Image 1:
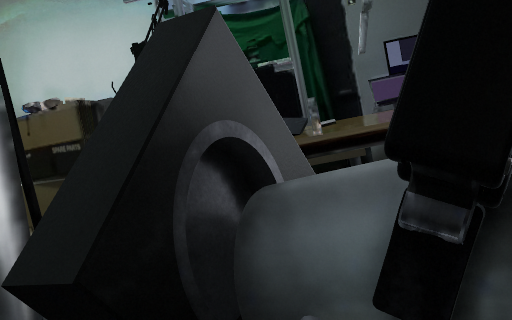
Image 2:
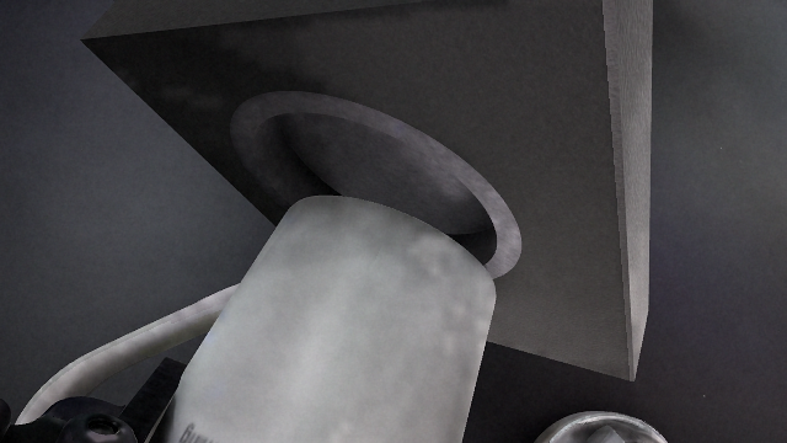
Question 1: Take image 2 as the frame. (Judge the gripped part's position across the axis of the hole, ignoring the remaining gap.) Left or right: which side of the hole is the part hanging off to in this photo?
right

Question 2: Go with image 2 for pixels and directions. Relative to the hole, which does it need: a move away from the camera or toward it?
toward
